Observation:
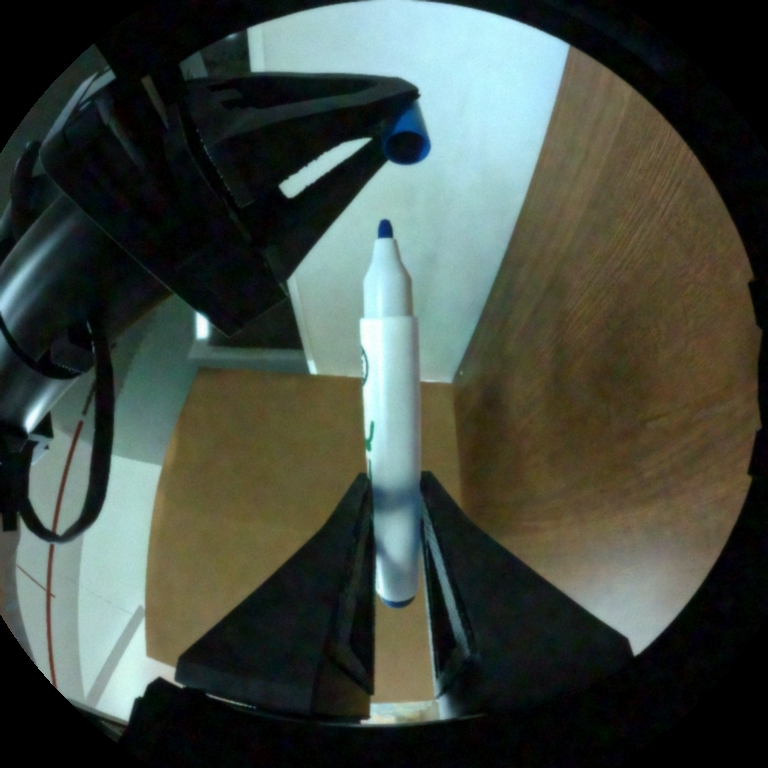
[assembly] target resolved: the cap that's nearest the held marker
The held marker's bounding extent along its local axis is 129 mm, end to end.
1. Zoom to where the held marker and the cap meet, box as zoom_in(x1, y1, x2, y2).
zoom_in(310, 110, 540, 340)
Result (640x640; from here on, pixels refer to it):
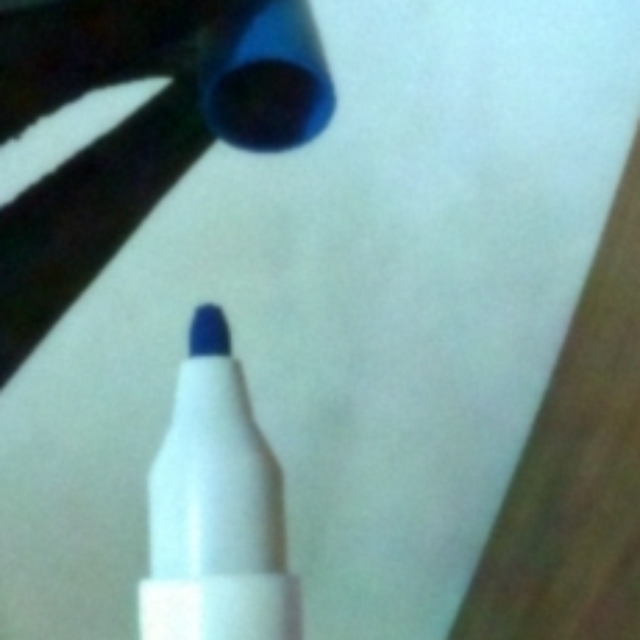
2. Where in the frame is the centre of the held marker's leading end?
(208, 302)
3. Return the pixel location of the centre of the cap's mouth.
(268, 105)
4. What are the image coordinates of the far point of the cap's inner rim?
(271, 148)
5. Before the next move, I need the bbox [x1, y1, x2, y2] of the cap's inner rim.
[208, 59, 328, 148]
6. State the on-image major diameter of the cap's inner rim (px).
120 px
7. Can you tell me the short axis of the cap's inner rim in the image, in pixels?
89 px
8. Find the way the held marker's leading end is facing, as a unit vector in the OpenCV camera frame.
[-0.04, -0.98, -0.18]
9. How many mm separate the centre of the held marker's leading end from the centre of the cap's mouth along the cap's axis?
28.3 mm
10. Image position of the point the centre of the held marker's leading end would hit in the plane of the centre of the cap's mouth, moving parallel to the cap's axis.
(200, 135)
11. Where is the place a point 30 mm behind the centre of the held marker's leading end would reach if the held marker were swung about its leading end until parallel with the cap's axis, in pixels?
(220, 576)
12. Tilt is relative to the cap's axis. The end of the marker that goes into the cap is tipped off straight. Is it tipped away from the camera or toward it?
toward
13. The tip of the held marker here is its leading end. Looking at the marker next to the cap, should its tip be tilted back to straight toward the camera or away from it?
Its tip should be tilted back away from the camera.
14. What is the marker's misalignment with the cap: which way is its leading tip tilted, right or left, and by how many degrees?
Right, 1.5 degrees
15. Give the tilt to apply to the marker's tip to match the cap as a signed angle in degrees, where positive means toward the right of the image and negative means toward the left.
-1.5°
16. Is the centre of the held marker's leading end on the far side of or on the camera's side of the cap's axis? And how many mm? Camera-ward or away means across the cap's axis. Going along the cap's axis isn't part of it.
Far side, 3.8 mm
